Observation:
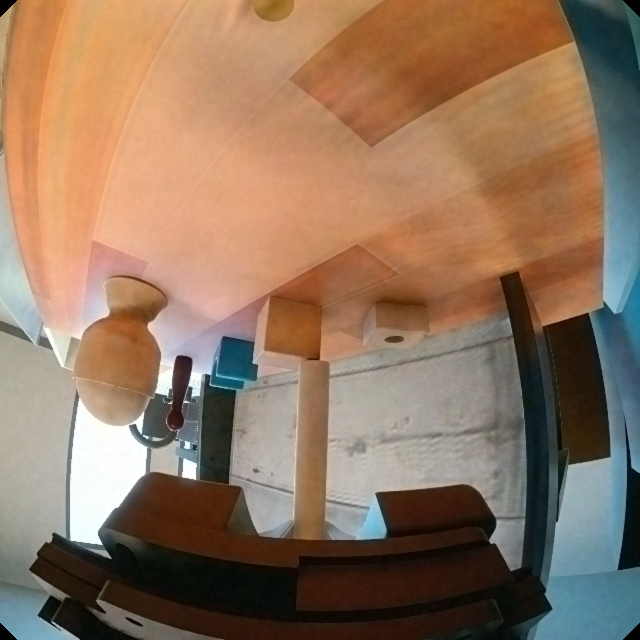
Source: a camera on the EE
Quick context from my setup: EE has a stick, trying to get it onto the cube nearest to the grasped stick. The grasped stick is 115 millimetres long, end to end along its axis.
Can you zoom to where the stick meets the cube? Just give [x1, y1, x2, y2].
[240, 290, 440, 490]
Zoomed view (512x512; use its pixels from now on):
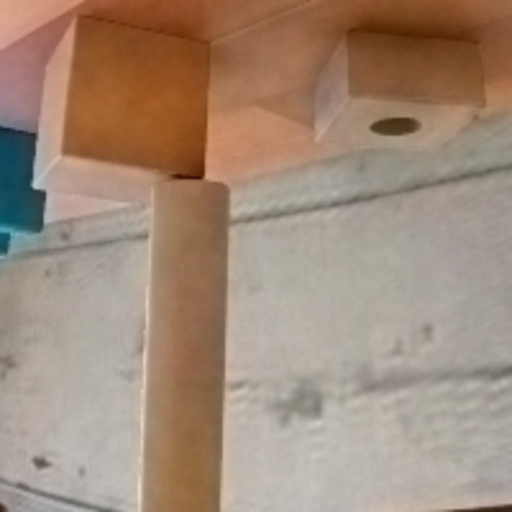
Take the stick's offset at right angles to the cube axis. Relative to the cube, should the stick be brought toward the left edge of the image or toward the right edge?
It should be brought toward the left edge.
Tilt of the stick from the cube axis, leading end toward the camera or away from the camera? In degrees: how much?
4° toward
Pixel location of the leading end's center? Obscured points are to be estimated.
[191, 186]
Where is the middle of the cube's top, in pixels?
[113, 184]
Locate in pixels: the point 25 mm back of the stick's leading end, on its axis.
[187, 312]
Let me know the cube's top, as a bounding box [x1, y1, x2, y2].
[30, 155, 206, 208]
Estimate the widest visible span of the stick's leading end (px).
78
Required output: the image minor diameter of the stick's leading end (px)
16
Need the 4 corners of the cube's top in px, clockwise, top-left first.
[60, 155], [206, 179], [157, 208], [30, 188]
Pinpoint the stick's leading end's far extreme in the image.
[188, 193]
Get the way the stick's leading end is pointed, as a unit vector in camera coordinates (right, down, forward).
[0.02, -0.94, 0.34]
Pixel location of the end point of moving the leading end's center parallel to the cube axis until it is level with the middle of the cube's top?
[191, 182]
